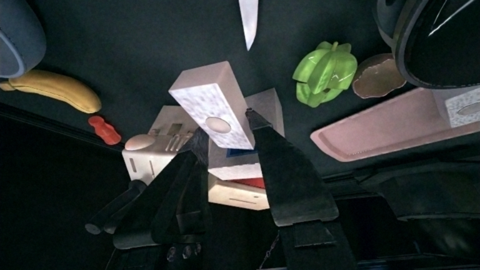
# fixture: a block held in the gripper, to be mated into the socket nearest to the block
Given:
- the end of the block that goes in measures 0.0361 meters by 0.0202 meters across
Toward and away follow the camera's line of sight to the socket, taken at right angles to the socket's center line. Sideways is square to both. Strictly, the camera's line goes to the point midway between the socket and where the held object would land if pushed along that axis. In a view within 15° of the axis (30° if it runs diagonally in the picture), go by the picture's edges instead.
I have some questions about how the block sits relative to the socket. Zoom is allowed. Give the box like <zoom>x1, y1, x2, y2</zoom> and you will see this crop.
<zoom>120, 30, 290, 200</zoom>
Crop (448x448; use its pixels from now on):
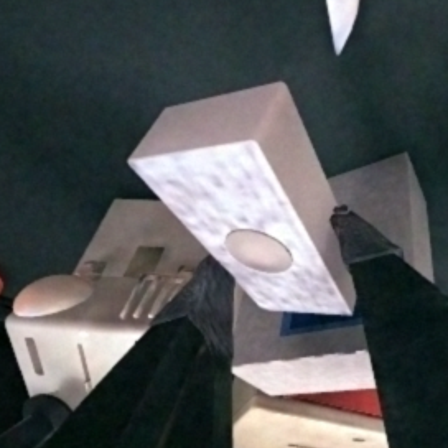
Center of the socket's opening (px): (335,295)
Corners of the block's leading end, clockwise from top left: (278,266), (364,266), (353,316), (262,310)
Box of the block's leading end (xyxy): [262, 266, 364, 316]
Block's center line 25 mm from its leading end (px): (285,247)
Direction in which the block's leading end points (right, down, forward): [0.34, 0.55, 0.76]
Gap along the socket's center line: 21.3 mm
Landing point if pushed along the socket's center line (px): (336,316)
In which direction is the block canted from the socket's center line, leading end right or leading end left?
Left
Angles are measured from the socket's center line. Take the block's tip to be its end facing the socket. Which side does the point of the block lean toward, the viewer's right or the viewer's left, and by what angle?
The viewer's left, 6°
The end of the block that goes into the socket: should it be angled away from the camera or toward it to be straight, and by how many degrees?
Toward the camera, 5°
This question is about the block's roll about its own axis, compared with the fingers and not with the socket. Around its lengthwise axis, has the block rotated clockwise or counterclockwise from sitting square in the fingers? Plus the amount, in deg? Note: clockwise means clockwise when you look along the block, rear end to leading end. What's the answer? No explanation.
20 deg clockwise
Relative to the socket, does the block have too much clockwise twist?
Yes.
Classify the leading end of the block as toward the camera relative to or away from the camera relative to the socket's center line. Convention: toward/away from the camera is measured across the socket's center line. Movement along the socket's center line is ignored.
Toward
